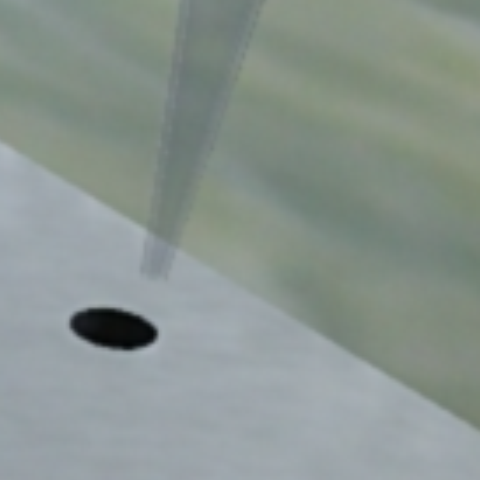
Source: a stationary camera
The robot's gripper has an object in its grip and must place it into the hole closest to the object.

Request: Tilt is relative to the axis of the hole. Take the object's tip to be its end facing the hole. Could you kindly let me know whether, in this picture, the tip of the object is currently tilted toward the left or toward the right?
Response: The tip is tilted toward the left.
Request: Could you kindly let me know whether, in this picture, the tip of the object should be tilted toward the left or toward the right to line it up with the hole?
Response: The tip should be tilted toward the right.
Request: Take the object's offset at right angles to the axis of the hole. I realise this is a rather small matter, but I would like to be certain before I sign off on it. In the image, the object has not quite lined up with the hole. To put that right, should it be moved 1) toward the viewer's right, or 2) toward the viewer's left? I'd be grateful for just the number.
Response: 2
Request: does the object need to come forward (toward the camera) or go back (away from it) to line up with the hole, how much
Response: back, 6.2 mm
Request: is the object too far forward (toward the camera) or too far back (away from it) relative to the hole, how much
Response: too far forward, 6.2 mm
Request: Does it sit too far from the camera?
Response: No.
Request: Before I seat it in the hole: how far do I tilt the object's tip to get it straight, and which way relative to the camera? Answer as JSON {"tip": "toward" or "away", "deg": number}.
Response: {"tip": "away", "deg": 3.8}
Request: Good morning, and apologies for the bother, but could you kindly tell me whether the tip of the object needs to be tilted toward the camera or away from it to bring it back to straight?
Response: Away
